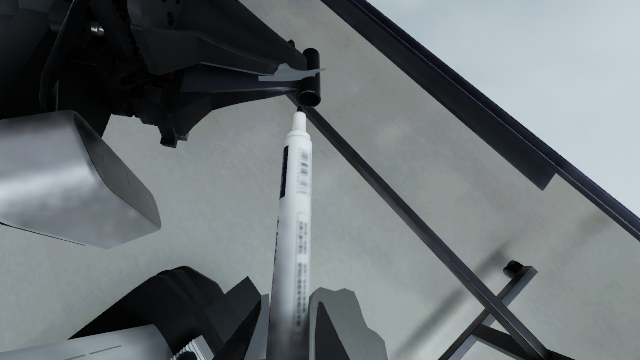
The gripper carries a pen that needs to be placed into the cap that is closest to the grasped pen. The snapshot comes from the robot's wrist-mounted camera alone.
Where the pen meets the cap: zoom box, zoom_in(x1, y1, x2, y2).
zoom_in(250, 50, 350, 150)
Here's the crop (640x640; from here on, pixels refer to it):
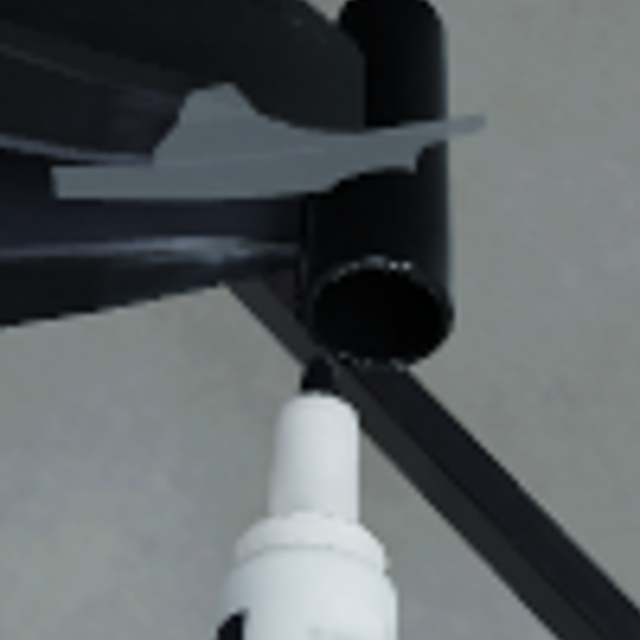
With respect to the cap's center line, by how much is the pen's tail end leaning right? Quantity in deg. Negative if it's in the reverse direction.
+1
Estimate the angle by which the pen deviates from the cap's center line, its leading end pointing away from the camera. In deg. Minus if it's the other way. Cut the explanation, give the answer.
+3
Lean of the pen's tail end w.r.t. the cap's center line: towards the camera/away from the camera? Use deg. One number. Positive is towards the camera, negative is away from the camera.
+3
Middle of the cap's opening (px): (376, 318)
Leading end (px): (320, 357)
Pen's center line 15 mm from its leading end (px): (314, 487)
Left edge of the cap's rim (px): (311, 313)
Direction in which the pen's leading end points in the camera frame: [0.00, -0.89, 0.45]
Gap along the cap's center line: 3.3 mm
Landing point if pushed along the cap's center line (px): (322, 329)
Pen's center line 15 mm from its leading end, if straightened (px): (312, 492)
